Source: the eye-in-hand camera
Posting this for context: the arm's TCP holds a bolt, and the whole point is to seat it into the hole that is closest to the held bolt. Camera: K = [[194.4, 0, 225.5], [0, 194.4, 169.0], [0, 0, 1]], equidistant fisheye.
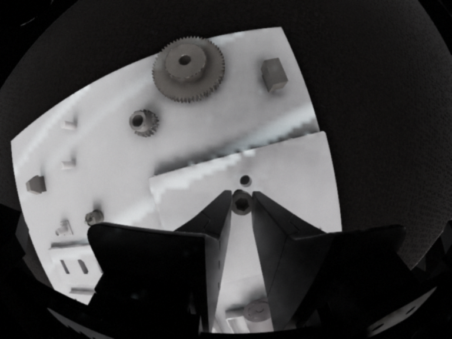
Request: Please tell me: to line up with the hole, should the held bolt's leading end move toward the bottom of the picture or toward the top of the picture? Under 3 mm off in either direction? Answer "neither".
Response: up

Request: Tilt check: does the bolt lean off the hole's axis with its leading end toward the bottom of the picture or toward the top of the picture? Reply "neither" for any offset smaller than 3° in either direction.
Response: neither

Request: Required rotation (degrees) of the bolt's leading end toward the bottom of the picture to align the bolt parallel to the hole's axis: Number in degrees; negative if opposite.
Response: -0.6
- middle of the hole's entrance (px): [245, 181]
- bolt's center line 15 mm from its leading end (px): [240, 199]
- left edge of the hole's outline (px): [240, 181]
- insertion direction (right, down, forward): [0.00, -0.06, 1.00]
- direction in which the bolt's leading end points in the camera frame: [0.01, -0.04, 1.00]
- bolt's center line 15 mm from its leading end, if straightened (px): [240, 199]
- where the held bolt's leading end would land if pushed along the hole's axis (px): [237, 191]
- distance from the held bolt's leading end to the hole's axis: 10 mm
